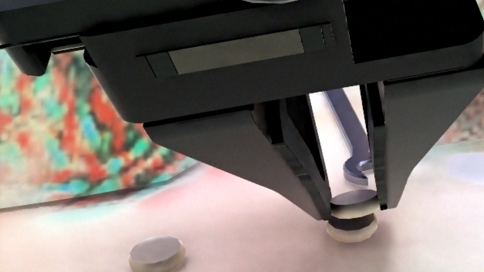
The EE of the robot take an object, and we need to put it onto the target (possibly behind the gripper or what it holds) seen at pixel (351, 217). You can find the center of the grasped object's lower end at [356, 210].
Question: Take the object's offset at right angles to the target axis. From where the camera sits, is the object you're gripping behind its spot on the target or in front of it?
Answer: In front

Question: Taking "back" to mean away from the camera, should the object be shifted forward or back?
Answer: back

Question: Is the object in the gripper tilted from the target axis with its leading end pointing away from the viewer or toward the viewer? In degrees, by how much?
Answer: toward, 14.4 degrees

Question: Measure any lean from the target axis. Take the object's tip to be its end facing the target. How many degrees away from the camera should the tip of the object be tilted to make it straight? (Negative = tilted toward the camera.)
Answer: 14.4°

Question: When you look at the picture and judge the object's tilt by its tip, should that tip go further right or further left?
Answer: The tip should go further left.

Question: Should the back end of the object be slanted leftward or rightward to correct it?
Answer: It should be slanted rightward.

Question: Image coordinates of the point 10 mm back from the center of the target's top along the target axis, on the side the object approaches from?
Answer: [349, 190]

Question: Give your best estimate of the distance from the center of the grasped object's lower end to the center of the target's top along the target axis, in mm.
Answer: 3.6 mm

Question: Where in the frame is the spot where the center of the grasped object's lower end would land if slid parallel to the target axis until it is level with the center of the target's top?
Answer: [357, 220]

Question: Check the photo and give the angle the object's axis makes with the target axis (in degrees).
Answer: 16.0 degrees
